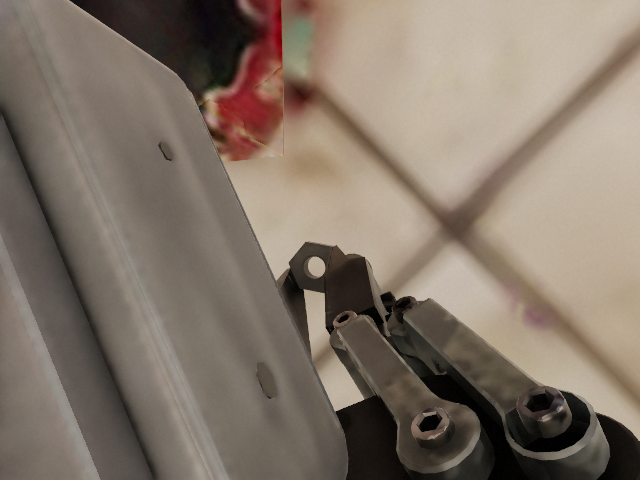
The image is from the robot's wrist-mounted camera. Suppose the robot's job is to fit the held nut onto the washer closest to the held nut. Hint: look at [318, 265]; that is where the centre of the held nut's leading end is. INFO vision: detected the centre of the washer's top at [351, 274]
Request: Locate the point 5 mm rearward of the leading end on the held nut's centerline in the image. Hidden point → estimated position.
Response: [315, 267]

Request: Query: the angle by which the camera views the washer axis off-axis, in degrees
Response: 15.0

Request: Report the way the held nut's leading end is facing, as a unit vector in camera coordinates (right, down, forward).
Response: [0.17, -0.02, 0.98]

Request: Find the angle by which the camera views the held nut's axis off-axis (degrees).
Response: 11.0

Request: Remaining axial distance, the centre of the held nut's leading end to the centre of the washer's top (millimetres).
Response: Unclear from nearly end-on: roughly 29 to 52 mm. A look from the side would settle it.

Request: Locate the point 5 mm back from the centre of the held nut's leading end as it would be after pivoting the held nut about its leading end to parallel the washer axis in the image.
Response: [314, 267]

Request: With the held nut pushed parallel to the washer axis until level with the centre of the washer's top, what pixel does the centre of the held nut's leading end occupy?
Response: [343, 256]

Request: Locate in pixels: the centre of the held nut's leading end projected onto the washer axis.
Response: [328, 287]

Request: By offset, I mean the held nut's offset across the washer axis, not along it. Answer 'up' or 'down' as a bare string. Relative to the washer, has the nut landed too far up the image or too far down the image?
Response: up

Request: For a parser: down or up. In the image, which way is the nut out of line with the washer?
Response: up

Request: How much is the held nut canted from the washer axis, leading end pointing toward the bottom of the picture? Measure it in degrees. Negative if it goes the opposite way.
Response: 2.3

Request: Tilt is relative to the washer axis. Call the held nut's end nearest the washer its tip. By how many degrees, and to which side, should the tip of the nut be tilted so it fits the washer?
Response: 6.3° to the right

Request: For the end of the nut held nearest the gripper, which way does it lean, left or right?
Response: right

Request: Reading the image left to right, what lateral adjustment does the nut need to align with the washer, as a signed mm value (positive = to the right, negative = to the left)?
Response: +3 mm

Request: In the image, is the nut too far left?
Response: Yes
